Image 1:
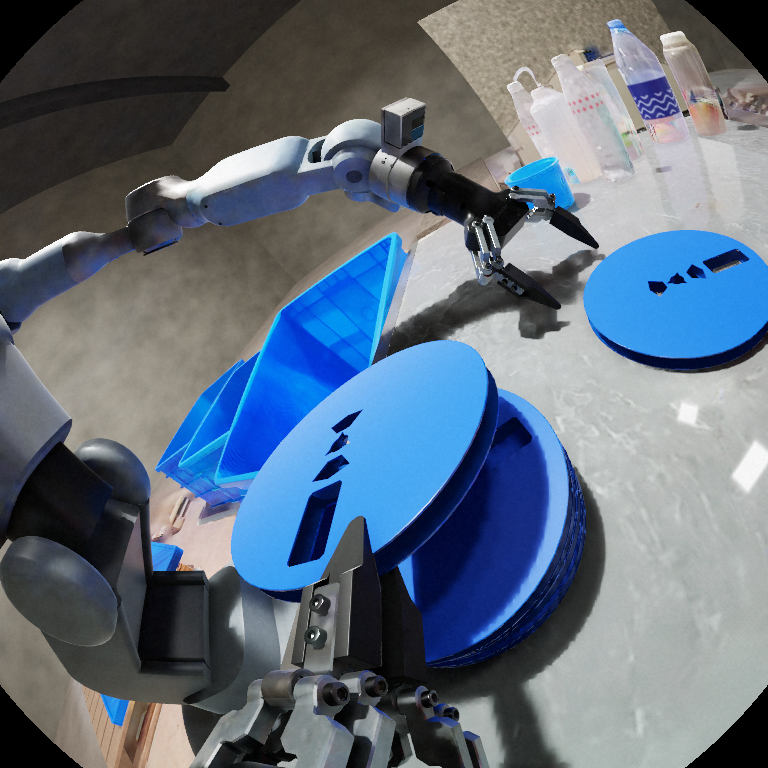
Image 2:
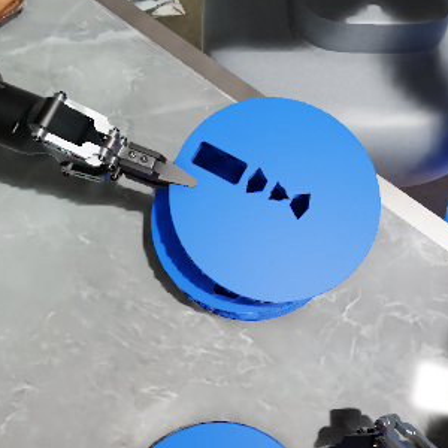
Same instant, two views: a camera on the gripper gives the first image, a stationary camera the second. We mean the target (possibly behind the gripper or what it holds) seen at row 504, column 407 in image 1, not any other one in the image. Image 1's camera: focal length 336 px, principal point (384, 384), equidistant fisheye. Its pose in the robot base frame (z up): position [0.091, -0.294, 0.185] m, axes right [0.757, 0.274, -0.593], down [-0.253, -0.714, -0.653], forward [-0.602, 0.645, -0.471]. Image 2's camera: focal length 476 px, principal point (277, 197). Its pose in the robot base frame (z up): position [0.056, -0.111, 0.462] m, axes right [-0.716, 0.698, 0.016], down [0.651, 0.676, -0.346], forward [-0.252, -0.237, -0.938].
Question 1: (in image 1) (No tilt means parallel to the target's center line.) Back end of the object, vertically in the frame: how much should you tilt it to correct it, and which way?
5°, down

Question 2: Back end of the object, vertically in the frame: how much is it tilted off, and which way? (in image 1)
5°, up

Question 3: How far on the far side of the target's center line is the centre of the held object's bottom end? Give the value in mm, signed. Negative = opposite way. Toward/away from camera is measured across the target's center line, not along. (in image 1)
25.0

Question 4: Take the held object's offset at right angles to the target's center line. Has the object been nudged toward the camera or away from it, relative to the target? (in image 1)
Away from it

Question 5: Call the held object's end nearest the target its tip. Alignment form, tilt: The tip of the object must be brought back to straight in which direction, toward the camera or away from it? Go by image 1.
The tip must be brought back 7° away from the camera.

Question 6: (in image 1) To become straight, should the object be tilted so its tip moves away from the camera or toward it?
It should be tilted so its tip moves away from the camera.

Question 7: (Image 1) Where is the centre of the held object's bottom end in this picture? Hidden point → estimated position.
(352, 457)

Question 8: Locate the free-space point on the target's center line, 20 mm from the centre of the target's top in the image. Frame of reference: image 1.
(386, 488)

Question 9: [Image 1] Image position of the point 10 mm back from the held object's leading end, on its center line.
(341, 445)

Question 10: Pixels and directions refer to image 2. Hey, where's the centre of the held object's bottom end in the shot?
(276, 197)

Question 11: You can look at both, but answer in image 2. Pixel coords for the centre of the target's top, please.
(248, 213)

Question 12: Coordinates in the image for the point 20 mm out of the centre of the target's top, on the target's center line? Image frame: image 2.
(248, 206)

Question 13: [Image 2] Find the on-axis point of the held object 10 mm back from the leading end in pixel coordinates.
(278, 193)

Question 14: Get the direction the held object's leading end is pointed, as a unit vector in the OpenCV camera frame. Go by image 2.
[-0.15, 0.28, 0.95]

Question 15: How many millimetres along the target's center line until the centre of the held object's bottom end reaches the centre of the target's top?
33.0 mm

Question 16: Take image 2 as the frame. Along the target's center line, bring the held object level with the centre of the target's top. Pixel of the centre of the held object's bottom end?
(275, 209)

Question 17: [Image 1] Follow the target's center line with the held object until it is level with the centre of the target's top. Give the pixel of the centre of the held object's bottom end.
(386, 485)
